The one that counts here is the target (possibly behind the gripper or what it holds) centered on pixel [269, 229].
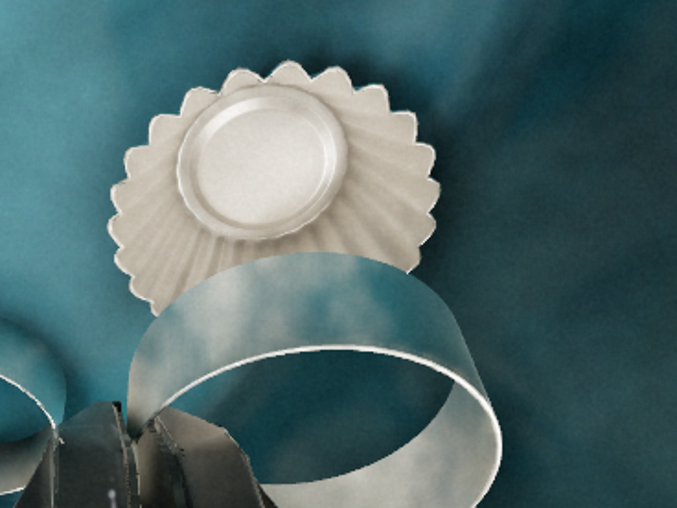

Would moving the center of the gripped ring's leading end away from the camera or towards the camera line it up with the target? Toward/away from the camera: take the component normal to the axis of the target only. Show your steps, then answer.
Leading end at [290, 387], target at [269, 229]
Gap along the axis ≈ 29.7 mm
Pushed straight on, it lands at [274, 265]
Its miss has a component of 36.5 px away from the camera
Scale that way ≈ 4.9 px/mm
Offset = 36.5 / 4.9 = 7.4 mm
=> Towards
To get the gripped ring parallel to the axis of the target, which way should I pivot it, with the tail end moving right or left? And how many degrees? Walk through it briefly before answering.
Leading end at [290, 387]
10 mm back along its center line: [299, 439]
If it were straight, that would be at [297, 439]
The difference has a component of 1.3 px right
At about 7.5 px/mm, that's 1.3 / 7.5 = 0.2 mm
Its tail end leans asin(0.2 / 10) = 1° that way, so its leading end points left
=> 1° left
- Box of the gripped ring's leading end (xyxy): [128, 251, 463, 486]
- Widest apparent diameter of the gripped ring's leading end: 337 px
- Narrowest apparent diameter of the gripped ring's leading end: 231 px
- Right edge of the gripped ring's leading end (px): [463, 361]
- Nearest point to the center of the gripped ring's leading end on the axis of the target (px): [286, 350]
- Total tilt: 1°
